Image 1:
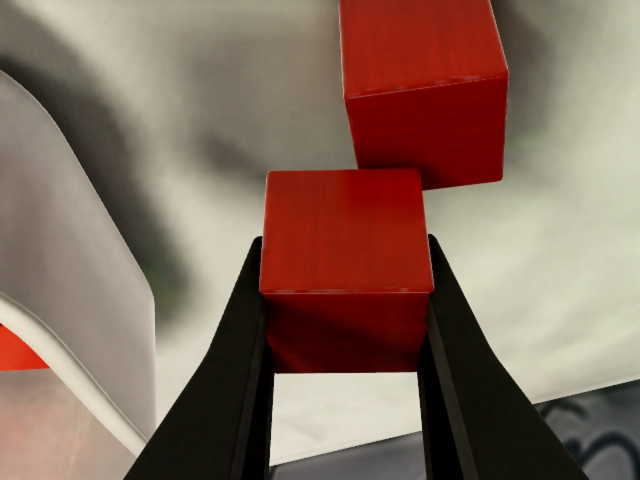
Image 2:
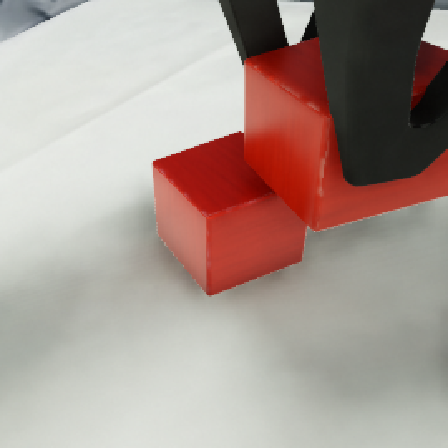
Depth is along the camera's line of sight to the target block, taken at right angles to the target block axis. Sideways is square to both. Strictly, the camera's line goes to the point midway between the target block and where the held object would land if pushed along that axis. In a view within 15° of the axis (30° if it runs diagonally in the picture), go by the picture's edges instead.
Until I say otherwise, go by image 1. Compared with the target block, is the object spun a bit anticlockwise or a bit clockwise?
clockwise
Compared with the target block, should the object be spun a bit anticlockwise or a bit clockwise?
anticlockwise
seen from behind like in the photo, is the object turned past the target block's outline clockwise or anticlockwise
clockwise
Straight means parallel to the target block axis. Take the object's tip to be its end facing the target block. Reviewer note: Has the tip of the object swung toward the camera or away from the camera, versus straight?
The tip has swung 3° away from the camera.
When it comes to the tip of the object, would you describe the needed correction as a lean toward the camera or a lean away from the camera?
Toward
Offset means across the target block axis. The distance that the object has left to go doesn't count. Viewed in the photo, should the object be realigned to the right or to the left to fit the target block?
Right
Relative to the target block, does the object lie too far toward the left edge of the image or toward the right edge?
It lies too far toward the left edge.
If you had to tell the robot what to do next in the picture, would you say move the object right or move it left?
I'd say move it right.
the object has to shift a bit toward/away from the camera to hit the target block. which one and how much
toward, 17 mm
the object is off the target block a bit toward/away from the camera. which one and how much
away, 17 mm
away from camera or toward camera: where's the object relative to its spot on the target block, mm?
away from camera, 17 mm
